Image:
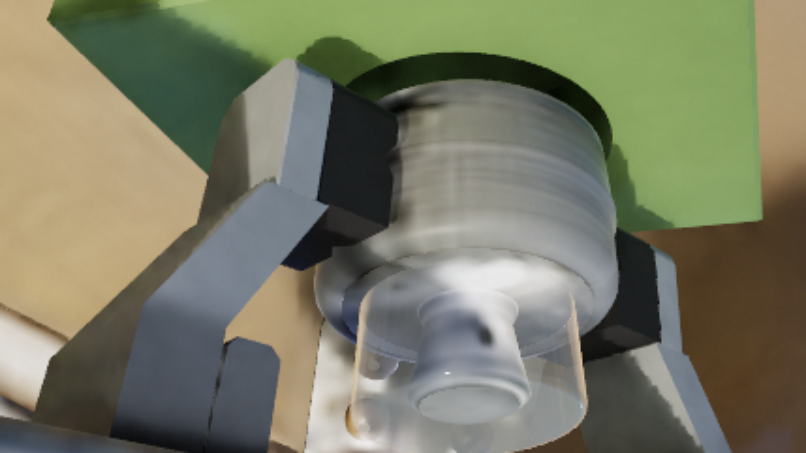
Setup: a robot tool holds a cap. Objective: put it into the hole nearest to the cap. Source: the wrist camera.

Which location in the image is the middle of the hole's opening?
x=469, y=142

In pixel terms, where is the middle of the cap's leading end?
x=465, y=166

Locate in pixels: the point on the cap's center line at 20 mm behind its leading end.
x=469, y=290

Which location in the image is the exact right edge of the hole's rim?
x=610, y=151

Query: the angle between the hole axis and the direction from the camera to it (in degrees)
56.8

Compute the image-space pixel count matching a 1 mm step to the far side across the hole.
3.7

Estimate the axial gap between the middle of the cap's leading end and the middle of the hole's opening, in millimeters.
5

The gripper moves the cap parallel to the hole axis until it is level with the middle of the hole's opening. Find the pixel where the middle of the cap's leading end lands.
x=467, y=140

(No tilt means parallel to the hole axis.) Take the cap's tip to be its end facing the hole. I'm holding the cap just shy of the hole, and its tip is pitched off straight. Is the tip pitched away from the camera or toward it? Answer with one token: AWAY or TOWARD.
AWAY

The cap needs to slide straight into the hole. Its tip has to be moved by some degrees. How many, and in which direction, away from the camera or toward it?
4.2 degrees, toward the camera.

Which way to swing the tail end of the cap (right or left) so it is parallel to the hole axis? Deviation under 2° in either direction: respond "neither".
Left

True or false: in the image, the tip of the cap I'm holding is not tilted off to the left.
False
